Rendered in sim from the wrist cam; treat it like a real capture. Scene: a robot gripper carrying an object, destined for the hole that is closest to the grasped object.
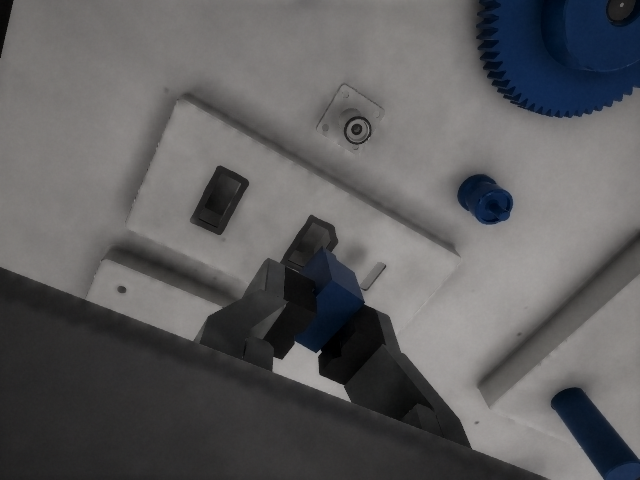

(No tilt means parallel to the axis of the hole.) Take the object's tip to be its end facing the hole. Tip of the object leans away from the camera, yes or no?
Yes

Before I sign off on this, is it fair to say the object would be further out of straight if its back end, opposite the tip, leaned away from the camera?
No

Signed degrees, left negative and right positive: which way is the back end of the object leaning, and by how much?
+2°

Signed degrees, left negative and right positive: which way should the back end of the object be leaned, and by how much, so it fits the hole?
-2°

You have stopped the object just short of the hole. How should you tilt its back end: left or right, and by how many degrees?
Left, 2°
